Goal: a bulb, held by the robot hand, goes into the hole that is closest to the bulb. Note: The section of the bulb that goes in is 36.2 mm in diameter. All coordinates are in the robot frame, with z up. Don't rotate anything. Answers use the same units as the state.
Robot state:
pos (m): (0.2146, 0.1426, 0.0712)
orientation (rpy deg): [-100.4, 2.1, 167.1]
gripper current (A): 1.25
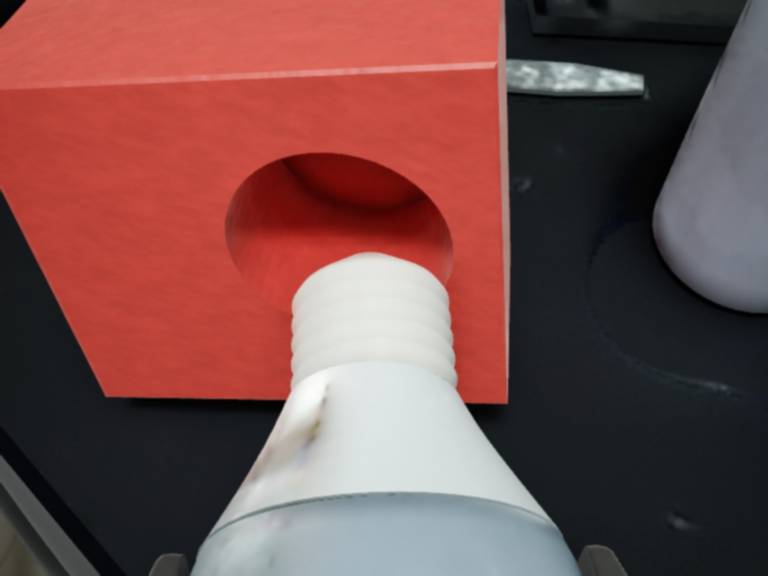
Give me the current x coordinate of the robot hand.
0.2146
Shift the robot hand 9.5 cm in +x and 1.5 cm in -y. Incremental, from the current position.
(0.0950, -0.0150, 0.0000)
